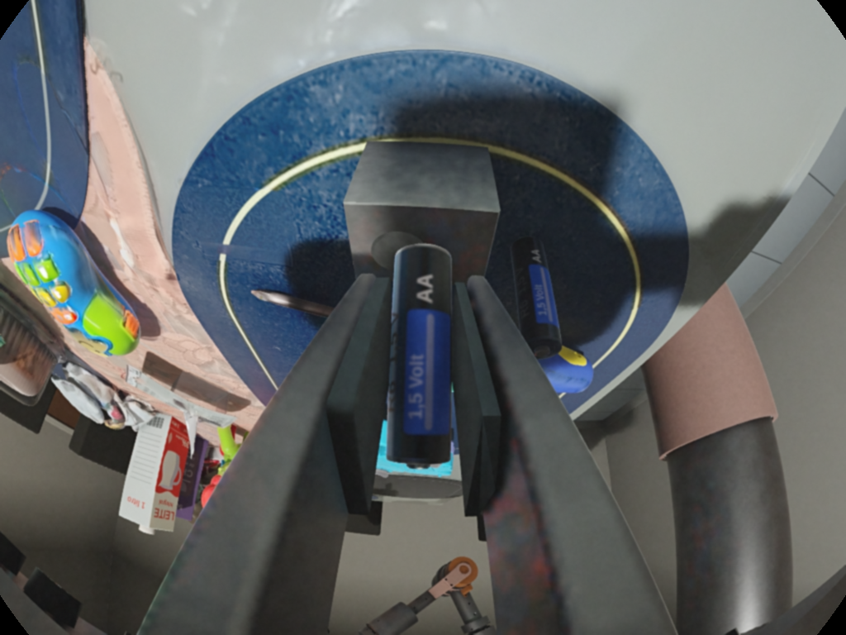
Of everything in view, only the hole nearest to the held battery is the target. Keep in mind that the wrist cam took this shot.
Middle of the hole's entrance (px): (398, 252)
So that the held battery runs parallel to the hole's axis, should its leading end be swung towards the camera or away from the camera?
Away
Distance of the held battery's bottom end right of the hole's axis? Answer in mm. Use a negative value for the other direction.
6.5
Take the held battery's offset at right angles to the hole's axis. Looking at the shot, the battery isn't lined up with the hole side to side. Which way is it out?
Right
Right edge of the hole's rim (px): (426, 255)
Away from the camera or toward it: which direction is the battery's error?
Toward the camera.
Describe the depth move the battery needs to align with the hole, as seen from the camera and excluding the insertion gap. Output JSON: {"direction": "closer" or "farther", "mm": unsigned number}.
{"direction": "farther", "mm": 7.9}
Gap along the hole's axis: 8.2 mm
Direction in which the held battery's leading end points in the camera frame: [0.02, -0.95, 0.30]
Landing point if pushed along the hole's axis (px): (424, 234)
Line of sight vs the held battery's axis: 62 degrees
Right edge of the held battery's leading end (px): (451, 257)
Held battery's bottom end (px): (423, 255)
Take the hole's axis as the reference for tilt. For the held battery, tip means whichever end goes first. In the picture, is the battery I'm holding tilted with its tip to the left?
Yes
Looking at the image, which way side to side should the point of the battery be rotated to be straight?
Right
